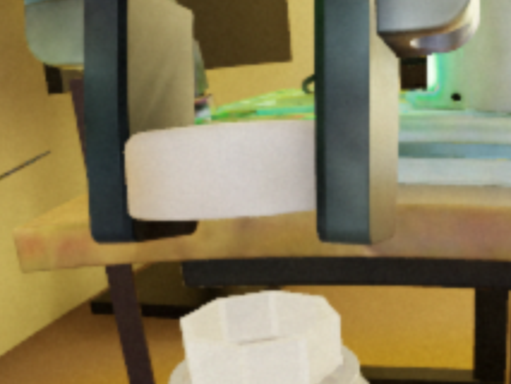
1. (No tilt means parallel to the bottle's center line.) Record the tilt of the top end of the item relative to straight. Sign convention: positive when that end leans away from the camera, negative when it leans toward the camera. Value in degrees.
4.6°

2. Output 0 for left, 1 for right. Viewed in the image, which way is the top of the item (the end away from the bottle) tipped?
1

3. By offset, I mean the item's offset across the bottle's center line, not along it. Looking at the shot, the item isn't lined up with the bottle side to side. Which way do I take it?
Right
